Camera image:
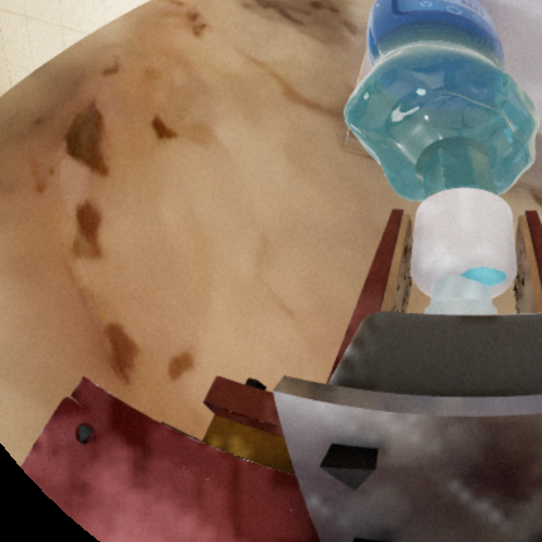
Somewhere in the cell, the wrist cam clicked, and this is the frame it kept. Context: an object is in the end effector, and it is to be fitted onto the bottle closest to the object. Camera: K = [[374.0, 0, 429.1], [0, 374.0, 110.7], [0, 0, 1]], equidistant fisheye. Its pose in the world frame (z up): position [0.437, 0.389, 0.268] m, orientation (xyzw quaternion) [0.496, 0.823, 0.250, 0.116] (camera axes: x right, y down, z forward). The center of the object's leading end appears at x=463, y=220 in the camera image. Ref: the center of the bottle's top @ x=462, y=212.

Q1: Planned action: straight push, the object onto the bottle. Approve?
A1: No. Tilt the object's back end 7.5 degrees right and 2.9 degrees towards the camera, pivoting on its leading end. Then slide it straight on.
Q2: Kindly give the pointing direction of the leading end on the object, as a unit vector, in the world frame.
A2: [-0.12, 0.07, -0.99]
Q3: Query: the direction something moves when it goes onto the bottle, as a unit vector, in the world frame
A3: [0.00, 0.00, -1.00]
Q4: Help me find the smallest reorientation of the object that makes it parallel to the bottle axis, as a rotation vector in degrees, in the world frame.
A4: [-4, -7, 0]
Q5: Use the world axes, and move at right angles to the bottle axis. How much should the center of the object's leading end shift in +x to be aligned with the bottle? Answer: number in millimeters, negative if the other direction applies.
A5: 0.4
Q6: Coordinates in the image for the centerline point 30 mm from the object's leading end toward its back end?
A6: x=463, y=305
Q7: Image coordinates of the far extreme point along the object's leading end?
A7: x=468, y=246
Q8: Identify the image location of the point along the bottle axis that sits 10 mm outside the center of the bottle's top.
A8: x=466, y=235
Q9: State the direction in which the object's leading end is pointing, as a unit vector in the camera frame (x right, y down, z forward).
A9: [0.06, -0.59, 0.81]
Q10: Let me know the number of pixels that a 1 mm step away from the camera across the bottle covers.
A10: 2.0
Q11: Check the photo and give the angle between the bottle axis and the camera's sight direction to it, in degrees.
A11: 48.0 degrees
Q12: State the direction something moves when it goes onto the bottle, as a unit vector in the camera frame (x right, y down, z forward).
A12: [-0.06, -0.53, 0.85]
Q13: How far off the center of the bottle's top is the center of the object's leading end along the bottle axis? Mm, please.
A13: 4.0 mm
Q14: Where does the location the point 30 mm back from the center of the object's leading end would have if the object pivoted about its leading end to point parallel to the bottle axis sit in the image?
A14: x=477, y=301
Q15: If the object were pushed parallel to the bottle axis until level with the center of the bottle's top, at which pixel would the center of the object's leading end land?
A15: x=462, y=211
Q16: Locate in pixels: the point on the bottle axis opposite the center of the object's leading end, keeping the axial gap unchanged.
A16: x=463, y=221
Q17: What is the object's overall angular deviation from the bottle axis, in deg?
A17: 8.1 degrees
